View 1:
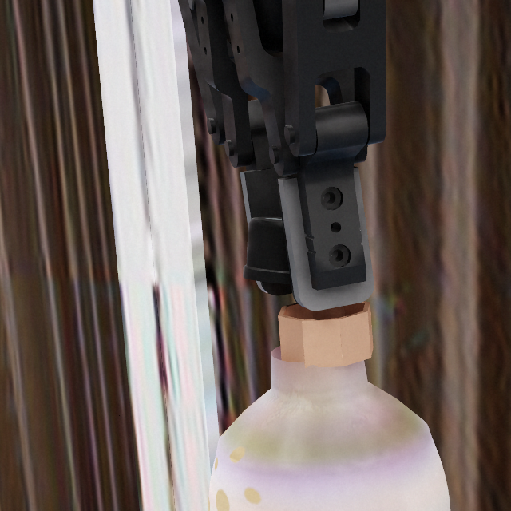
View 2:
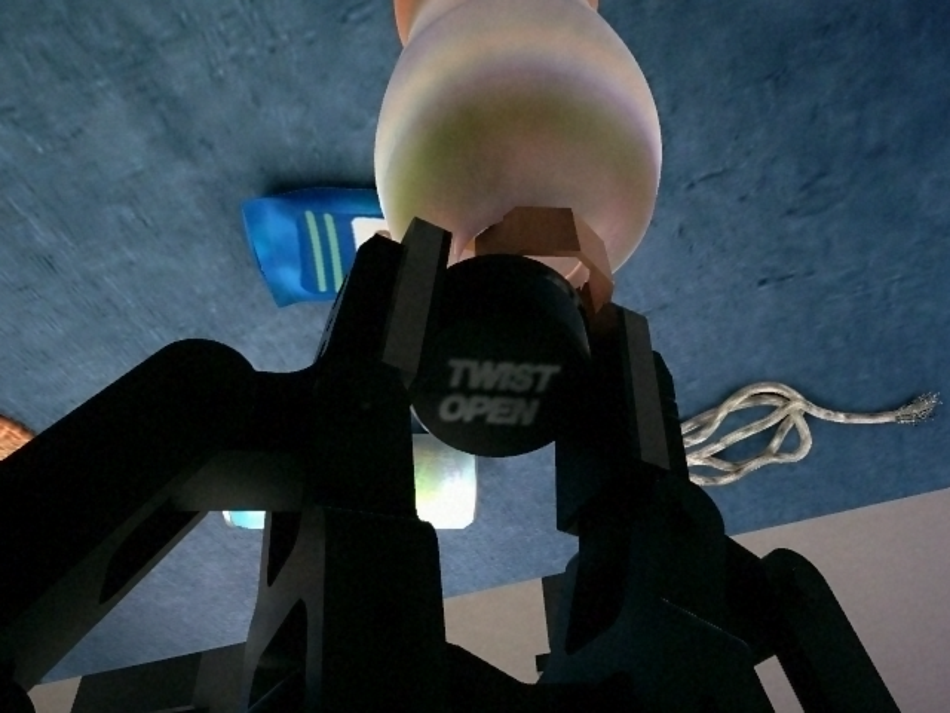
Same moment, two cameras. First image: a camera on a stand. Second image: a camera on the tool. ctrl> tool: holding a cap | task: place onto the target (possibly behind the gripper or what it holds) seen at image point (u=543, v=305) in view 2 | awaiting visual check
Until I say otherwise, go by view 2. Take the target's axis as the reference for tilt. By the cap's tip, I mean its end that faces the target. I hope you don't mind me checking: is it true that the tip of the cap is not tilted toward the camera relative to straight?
Yes

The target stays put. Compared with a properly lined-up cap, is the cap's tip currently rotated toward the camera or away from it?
The tip is rotated 11° away from the camera.
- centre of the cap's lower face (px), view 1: (299, 279)
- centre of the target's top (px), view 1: (324, 308)
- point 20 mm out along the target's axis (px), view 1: (319, 240)
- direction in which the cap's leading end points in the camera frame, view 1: [-0.05, 1.00, 0.08]
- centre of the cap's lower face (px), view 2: (497, 335)
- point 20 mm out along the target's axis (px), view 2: (555, 382)
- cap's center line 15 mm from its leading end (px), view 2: (501, 383)
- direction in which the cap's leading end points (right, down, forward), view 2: [-0.02, -0.55, 0.83]
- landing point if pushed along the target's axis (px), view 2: (495, 308)
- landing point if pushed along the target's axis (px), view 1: (301, 305)

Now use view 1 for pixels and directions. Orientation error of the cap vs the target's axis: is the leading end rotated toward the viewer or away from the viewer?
toward

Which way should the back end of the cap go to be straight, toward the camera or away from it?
Toward the camera, by 8°.
